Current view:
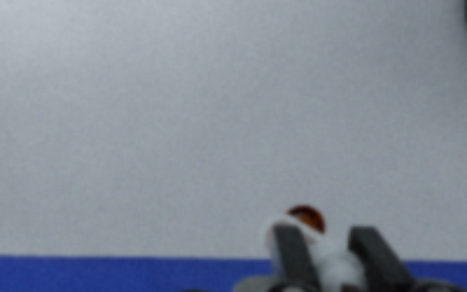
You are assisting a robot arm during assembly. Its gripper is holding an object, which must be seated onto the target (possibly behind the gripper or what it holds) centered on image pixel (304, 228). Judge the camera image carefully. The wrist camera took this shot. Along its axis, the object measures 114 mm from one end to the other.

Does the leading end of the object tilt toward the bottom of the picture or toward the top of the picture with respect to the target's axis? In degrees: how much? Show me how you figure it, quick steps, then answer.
Leading end at [281, 235]
50 mm back along its center line: [304, 255]
If it were straight, that would be at [297, 251]
The difference has a component of 4.3 px toward the bottom of the picture
At about 3.18 px/mm, that's 4.3 / 3.18 = 1.4 mm
Its rear end leans asin(1.4 / 50) = 2° that way, so its leading end points toward the top of the picture
Final answer: up, 2°

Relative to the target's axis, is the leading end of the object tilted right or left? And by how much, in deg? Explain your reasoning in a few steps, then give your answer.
Leading end at [281, 235]
50 mm back along its center line: [304, 255]
If it were straight, that would be at [297, 251]
The difference has a component of 7.5 px right
At about 3.2 px/mm, that's 7.5 / 3.2 = 2.3 mm
Its rear end leans asin(2.3 / 50) = 3° that way, so its leading end points left
Final answer: left, 3°

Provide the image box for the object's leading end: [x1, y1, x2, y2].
[259, 213, 303, 257]

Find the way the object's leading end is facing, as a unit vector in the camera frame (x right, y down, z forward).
[0.01, -0.02, 1.00]

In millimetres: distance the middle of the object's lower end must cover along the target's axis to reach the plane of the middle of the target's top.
Can't tell exactly when looking along the axis: about 0 to 20 mm. A look from the side would help.

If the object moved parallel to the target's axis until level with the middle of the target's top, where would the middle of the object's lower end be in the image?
[280, 234]
